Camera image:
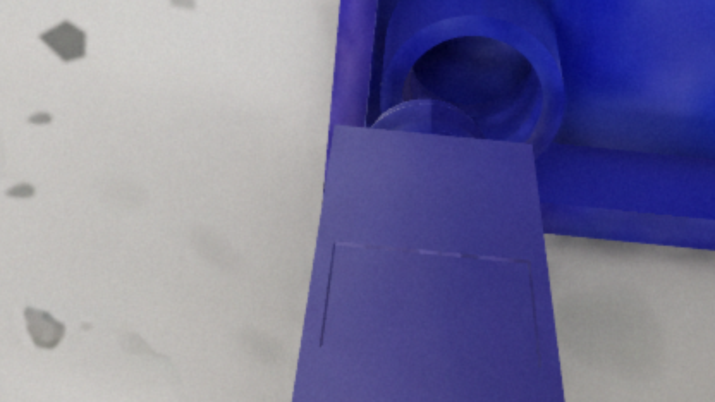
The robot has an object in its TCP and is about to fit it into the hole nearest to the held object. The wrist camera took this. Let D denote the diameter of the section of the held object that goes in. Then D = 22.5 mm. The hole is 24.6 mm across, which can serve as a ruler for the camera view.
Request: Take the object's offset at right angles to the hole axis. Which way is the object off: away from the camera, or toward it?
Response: away

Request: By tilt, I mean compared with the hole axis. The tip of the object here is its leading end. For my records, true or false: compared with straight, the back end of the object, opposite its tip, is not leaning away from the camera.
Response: True

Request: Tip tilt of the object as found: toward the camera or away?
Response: As found, the tip is tilted 2° away from the camera.

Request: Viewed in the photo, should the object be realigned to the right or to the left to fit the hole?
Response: Right

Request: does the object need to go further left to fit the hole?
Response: no
